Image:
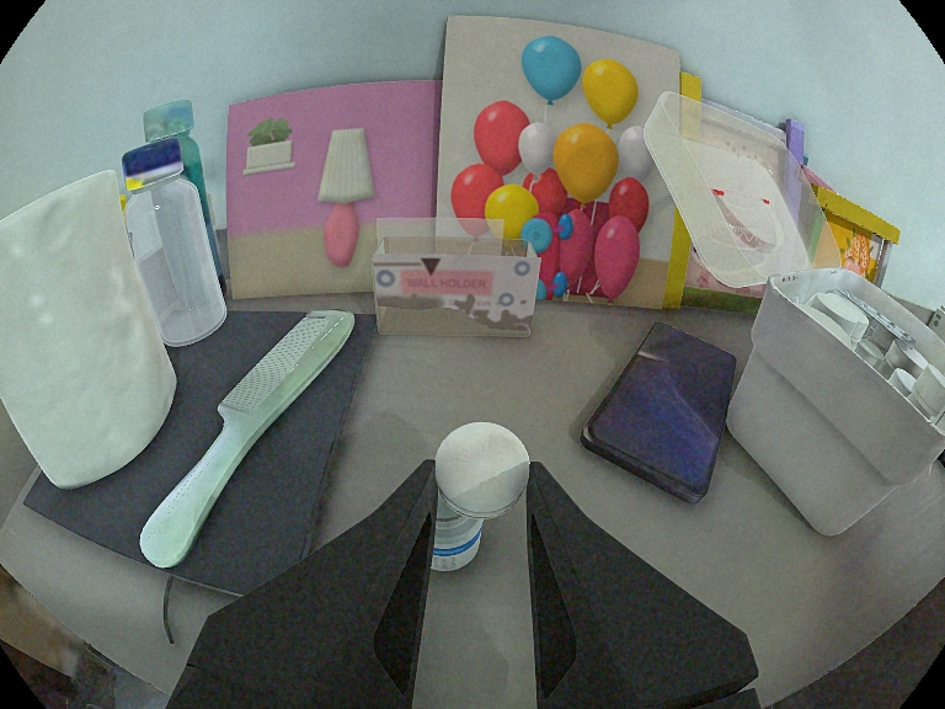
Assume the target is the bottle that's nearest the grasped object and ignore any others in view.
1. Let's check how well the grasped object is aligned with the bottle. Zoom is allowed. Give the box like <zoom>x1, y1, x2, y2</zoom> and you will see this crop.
<zoom>360, 360, 570, 570</zoom>
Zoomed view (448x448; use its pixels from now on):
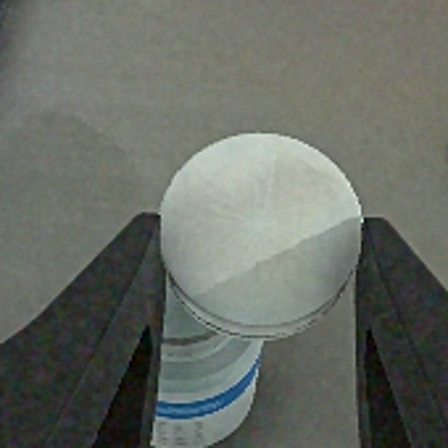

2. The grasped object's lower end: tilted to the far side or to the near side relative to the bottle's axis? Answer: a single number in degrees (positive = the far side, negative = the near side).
21.1

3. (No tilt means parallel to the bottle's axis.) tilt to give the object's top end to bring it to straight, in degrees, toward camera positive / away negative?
-21.1°

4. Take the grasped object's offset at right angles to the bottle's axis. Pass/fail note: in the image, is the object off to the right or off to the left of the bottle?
Off to the right

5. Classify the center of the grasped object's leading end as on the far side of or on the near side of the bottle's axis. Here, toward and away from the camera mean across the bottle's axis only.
Near side

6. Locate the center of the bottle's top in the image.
[178, 287]

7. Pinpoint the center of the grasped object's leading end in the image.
[258, 246]

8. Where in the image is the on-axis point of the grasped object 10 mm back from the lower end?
[260, 229]

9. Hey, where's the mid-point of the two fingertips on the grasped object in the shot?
[261, 250]

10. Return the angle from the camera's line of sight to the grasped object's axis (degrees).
13.3 degrees

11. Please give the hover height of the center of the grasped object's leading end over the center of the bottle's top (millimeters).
14.8 mm

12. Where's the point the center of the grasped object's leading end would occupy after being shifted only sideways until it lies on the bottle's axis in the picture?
[176, 235]

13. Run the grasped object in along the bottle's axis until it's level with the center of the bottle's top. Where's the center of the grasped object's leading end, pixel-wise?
[252, 298]
